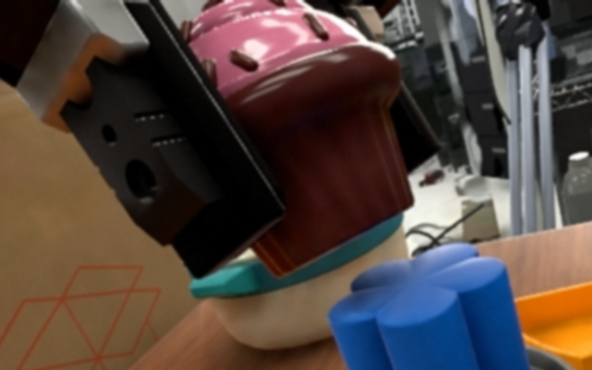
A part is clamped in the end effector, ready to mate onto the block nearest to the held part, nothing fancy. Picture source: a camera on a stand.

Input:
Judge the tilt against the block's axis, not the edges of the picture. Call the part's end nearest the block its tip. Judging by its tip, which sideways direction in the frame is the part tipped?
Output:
Right
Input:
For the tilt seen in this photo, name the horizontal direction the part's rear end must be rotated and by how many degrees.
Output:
Right, 9°
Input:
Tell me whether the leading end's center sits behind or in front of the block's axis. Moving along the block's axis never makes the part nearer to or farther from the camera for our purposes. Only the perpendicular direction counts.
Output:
behind
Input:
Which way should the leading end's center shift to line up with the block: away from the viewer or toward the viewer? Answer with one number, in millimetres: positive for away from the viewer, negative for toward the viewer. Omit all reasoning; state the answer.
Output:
-5.1
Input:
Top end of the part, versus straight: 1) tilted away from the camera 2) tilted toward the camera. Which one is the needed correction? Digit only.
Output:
2
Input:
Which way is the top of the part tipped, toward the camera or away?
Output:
away
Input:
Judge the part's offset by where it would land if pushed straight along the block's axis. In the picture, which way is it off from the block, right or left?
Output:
left
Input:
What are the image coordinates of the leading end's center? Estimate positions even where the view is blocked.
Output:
(347, 242)
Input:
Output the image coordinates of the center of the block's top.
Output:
(414, 281)
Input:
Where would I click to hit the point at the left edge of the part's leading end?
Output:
(276, 280)
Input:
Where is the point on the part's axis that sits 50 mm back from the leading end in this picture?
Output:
(221, 11)
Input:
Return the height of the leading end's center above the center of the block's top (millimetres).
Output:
11.0 mm
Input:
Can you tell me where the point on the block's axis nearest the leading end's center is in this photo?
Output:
(398, 232)
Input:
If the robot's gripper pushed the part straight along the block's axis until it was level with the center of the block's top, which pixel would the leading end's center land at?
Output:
(364, 288)
